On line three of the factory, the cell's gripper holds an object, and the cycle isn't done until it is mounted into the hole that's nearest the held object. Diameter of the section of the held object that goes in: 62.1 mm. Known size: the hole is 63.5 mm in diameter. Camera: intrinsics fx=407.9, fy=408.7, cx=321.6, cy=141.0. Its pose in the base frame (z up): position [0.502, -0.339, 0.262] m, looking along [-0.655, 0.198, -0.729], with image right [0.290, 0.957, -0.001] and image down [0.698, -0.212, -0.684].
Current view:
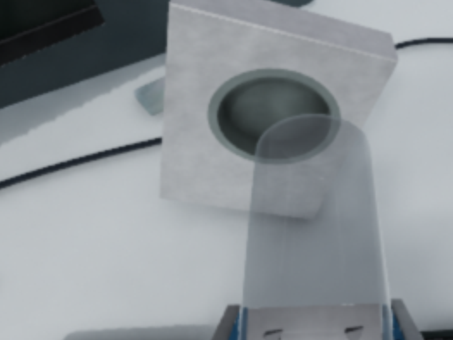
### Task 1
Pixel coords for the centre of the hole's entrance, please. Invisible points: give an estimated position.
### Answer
(275, 122)

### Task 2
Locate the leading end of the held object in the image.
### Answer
(313, 146)

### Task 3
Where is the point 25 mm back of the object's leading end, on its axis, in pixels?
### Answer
(314, 185)

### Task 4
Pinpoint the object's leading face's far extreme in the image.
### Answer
(311, 174)

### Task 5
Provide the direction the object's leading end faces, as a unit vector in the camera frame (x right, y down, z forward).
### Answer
[-0.02, -0.80, 0.61]

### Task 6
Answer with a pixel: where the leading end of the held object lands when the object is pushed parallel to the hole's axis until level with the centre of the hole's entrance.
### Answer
(312, 128)

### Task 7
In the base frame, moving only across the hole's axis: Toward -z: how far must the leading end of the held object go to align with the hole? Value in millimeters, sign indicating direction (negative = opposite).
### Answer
-6.0

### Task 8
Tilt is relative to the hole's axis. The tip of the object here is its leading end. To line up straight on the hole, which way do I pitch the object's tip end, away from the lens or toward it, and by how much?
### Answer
Away from the lens, 6.0°

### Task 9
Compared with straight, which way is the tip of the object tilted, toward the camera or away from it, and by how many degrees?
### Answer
Toward the camera, 6.0°

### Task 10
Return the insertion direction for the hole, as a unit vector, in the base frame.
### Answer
[-0.97, 0.25, 0.00]

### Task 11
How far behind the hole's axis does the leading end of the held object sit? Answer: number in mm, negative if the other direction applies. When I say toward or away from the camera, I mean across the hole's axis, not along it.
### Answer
+4.7

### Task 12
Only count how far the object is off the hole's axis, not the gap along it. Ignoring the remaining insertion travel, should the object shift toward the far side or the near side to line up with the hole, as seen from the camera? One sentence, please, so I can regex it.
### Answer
It should shift toward the near side.

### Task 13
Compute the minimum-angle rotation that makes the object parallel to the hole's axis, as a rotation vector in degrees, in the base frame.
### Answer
[-1, -6, 1]

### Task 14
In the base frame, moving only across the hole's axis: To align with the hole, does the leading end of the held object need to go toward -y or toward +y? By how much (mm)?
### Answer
20.4 mm -y

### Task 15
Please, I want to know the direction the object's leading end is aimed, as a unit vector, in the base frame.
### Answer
[-0.96, 0.27, 0.10]
